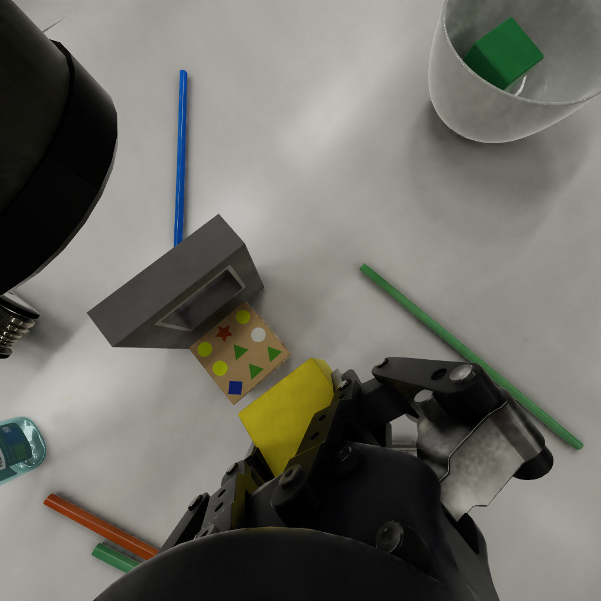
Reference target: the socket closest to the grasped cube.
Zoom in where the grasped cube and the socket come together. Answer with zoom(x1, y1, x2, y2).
zoom(60, 180, 400, 520)
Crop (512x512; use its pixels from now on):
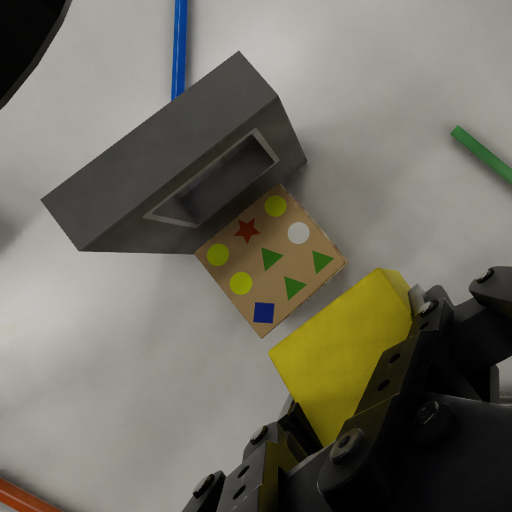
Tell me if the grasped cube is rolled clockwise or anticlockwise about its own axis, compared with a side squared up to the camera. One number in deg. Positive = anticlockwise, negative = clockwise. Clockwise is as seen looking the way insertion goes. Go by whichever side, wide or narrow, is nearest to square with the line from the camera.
14
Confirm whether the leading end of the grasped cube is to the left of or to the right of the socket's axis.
Right
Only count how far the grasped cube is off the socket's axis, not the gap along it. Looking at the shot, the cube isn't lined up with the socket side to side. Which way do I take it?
Left
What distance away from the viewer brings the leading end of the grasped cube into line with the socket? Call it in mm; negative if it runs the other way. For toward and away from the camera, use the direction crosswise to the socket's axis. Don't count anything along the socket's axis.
18
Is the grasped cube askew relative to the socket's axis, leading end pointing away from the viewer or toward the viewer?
Away
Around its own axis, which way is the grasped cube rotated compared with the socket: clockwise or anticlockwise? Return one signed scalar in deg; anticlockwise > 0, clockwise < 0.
9
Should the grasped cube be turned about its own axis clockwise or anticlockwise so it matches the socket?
Clockwise
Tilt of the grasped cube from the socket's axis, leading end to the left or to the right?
Right
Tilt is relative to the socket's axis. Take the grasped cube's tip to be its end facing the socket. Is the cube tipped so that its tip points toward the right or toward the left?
Its tip points toward the right.
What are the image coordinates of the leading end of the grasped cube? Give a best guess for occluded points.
[340, 304]
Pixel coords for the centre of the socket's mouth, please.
[222, 184]
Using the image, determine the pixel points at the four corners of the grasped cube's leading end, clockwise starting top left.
[265, 352], [378, 265], [397, 269], [312, 333]
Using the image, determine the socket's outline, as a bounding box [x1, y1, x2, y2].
[150, 133, 275, 224]
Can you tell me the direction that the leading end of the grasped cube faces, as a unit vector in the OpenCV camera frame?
[-0.57, -0.76, 0.31]
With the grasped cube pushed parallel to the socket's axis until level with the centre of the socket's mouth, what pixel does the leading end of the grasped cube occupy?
[224, 165]
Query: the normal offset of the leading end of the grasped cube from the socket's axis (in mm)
19 mm
